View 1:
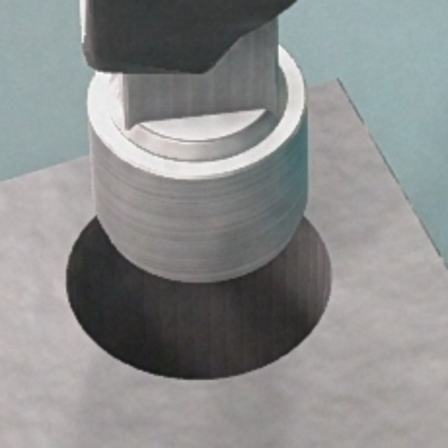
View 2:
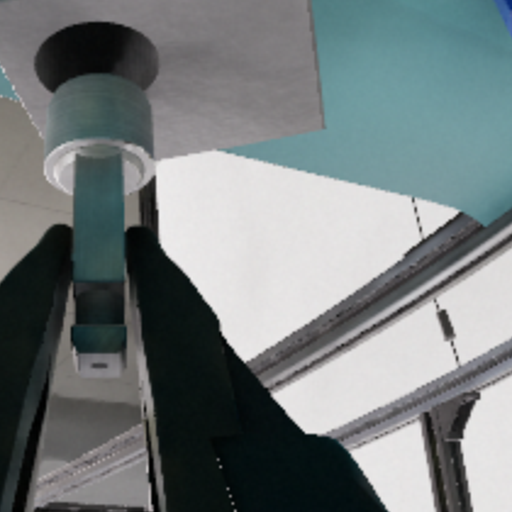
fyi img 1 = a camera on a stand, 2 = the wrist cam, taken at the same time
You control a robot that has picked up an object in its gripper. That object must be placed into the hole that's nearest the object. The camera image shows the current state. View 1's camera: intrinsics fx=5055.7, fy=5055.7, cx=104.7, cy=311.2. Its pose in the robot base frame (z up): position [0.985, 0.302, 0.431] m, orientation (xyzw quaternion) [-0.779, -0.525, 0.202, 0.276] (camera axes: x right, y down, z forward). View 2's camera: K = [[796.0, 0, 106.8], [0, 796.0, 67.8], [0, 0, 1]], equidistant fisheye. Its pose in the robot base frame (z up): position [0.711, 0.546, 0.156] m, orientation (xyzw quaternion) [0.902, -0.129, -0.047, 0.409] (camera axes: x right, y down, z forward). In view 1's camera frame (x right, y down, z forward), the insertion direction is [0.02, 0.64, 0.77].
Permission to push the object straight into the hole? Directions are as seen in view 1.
Yes. It's lined up and straight, so slide it straight in.
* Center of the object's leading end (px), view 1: (201, 210)
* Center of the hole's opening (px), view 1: (198, 277)
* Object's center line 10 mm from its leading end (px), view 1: (198, 142)
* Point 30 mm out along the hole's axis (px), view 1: (195, 75)
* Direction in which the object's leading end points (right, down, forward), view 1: [0.04, 0.65, 0.76]
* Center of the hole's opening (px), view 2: (97, 65)
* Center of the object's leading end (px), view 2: (99, 103)
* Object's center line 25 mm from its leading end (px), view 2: (99, 208)
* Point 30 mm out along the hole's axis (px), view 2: (99, 183)
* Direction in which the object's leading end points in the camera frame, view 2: [-0.01, -0.76, 0.65]
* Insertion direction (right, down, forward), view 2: [-0.02, -0.75, 0.66]
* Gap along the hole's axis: 11 mm
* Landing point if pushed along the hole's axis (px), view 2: (98, 64)
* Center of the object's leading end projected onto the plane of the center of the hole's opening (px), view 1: (202, 278)
